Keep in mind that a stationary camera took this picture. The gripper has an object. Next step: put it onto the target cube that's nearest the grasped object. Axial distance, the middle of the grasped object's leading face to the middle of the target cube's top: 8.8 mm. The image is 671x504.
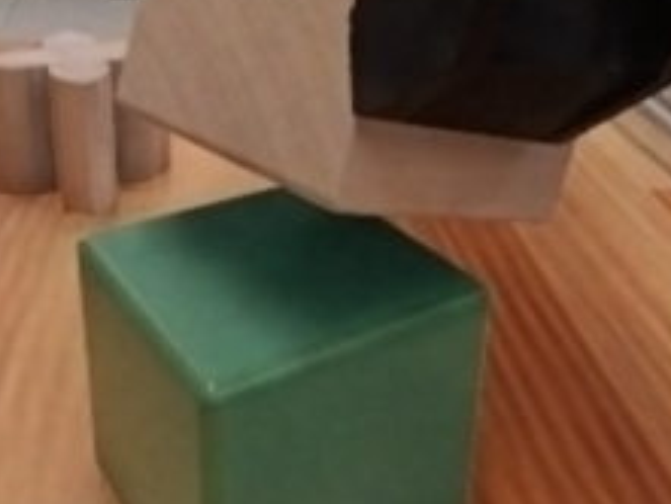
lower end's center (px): (329, 165)
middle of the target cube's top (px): (274, 258)
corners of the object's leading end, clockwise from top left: (110, 107), (330, 136), (553, 225), (329, 214)
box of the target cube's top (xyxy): [70, 170, 499, 396]
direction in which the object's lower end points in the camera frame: [-0.25, 0.96, 0.12]
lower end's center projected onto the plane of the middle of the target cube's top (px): (327, 251)
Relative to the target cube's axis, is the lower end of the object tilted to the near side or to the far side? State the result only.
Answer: near side
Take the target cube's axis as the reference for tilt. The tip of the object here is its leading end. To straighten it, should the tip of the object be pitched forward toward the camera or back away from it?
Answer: The tip should be pitched back away from the camera.
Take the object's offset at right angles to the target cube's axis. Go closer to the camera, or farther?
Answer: Closer.
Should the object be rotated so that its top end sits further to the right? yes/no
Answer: no
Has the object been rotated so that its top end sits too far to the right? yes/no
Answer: yes
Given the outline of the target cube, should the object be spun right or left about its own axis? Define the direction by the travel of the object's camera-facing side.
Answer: left
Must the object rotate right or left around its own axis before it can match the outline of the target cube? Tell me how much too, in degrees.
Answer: 8° left
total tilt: 20°
